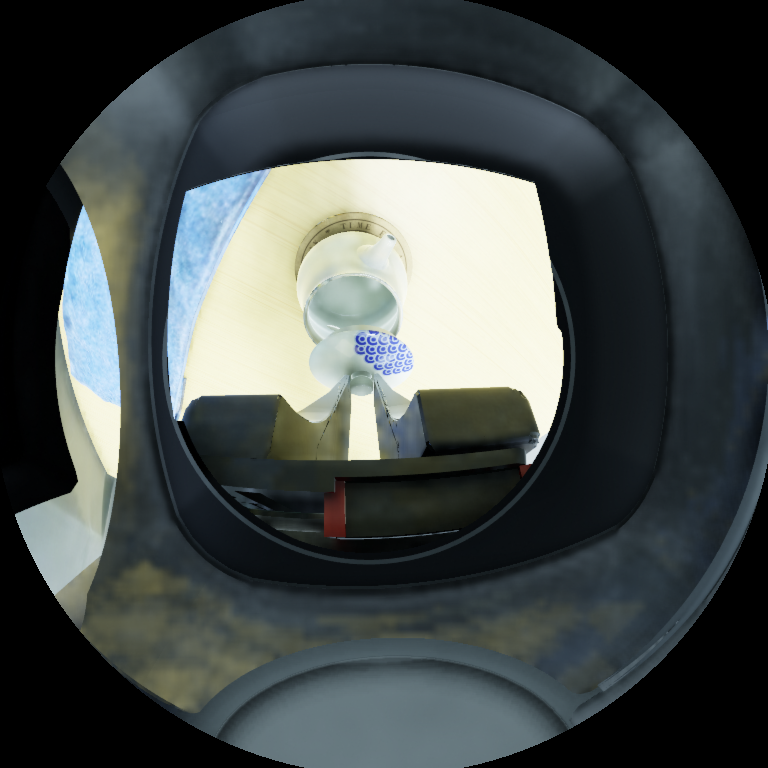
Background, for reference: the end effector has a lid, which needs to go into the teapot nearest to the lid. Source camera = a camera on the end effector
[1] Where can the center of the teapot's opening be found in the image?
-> (353, 319)

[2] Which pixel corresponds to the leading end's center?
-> (361, 352)

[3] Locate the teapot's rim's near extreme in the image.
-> (350, 275)

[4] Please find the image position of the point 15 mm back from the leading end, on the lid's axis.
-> (361, 372)

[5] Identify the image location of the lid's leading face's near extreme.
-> (359, 323)

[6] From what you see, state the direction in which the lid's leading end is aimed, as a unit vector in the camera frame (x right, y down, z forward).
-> [-0.05, -0.84, 0.54]

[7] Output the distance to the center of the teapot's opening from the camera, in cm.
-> 16.8 cm

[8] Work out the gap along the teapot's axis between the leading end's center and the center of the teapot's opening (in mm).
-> 11

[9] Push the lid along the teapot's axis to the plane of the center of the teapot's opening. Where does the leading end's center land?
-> (360, 342)

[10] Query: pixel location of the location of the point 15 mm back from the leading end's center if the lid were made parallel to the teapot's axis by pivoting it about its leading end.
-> (362, 368)

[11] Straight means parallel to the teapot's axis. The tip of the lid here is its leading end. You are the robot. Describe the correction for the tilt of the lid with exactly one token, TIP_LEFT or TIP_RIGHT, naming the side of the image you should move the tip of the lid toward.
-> TIP_LEFT

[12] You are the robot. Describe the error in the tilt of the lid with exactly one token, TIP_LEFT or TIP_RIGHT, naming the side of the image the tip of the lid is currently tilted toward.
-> TIP_RIGHT

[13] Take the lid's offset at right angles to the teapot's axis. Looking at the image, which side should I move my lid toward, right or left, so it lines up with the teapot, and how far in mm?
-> Left, 4 mm

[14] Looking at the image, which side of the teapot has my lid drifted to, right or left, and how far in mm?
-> Right, 4 mm

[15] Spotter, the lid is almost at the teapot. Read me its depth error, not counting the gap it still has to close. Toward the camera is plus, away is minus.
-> -18 mm

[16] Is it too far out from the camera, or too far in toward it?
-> Too far out from the camera, 18 mm.

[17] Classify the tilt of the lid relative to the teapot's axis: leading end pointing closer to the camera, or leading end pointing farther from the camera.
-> closer

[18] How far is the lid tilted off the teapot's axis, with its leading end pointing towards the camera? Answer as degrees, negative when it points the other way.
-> 12
